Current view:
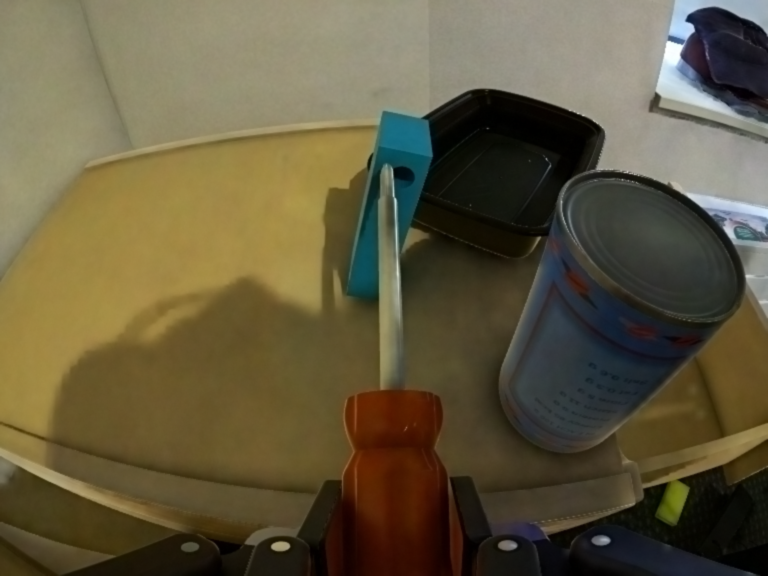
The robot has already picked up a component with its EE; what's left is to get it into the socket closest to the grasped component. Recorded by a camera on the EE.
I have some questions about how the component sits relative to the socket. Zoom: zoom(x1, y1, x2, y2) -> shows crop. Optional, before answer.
zoom(350, 130, 460, 240)
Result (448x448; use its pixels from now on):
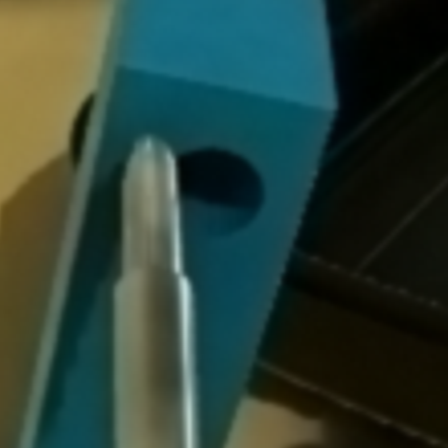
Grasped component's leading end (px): (148, 136)
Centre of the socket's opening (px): (210, 193)
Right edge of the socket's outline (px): (264, 196)
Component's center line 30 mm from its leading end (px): (155, 352)
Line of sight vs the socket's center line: 33°
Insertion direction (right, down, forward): [0.04, -0.75, 0.66]
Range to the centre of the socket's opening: 17.8 cm
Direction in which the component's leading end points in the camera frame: [-0.02, -0.87, 0.49]
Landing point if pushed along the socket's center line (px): (149, 119)

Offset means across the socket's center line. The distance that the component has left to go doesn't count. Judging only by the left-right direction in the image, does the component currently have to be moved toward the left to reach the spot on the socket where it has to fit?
No

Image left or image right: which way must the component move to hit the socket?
Image right

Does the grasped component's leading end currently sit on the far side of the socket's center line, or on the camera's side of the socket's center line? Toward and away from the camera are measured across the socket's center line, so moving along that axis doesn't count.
Camera's side

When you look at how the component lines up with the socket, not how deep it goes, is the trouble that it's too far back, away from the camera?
No

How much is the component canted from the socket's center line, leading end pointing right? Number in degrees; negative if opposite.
-4

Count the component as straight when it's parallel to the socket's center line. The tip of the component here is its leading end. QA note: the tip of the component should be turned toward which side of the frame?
Right

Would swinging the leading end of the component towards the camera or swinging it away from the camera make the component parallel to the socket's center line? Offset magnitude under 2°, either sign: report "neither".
Away

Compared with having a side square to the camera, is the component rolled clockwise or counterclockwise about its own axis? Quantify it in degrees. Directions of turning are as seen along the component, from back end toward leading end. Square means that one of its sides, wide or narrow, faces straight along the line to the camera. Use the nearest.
Clockwise, 18°
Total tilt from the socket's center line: 12°
